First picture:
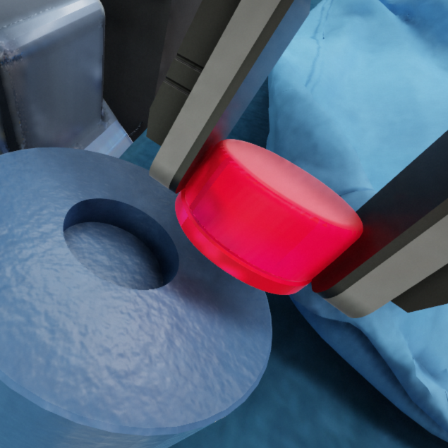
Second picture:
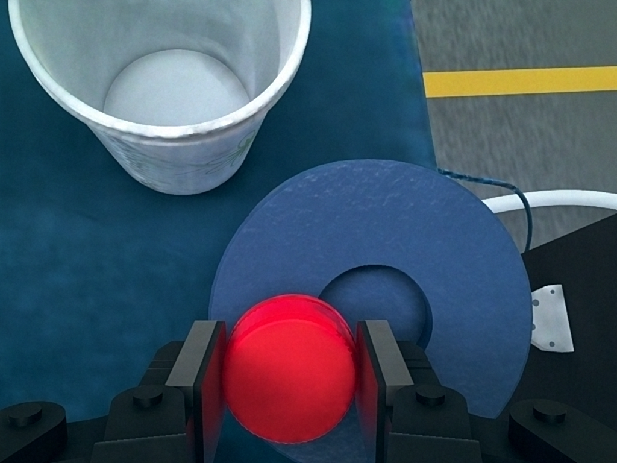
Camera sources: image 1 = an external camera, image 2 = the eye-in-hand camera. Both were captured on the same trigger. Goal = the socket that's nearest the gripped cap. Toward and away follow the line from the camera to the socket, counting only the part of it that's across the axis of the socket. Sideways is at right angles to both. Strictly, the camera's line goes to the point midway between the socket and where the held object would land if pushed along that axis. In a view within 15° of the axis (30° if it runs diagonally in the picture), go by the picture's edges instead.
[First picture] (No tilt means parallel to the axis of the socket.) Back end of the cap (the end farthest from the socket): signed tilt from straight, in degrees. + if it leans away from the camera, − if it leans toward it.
3.0°

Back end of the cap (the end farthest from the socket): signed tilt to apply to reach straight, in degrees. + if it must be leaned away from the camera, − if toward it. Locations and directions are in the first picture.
-3.0°

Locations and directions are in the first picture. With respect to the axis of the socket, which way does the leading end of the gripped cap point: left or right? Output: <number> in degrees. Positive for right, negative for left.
-1.1
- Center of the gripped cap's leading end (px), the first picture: [236, 236]
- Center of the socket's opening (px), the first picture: [123, 238]
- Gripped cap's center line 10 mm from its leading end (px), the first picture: [267, 201]
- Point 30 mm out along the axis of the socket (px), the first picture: [177, 137]
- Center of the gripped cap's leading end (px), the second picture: [291, 356]
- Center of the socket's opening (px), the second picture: [372, 323]
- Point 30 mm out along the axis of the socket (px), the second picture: [388, 356]
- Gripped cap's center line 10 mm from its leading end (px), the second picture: [291, 371]
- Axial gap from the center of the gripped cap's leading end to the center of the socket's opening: 17.5 mm
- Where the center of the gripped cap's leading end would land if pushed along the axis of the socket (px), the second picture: [291, 337]
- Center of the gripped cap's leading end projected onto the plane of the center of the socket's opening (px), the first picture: [196, 283]

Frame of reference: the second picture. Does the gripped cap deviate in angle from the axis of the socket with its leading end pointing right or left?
Right

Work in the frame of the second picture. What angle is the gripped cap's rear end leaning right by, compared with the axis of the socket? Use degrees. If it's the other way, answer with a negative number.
-1.6

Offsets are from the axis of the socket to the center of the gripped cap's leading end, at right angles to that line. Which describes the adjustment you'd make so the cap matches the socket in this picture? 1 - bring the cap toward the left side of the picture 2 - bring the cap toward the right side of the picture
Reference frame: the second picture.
2

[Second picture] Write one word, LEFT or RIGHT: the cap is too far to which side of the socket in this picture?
LEFT
